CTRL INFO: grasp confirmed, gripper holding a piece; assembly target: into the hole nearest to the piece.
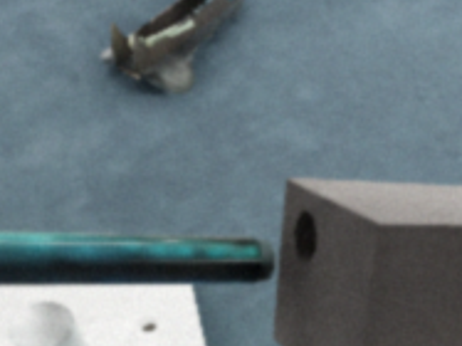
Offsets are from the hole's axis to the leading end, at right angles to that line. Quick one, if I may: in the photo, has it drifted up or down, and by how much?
Down, 3 mm

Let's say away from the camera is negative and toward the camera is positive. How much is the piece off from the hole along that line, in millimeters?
-7 mm

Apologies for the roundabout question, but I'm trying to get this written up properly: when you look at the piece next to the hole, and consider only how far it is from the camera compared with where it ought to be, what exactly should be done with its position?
Move it closer to the camera
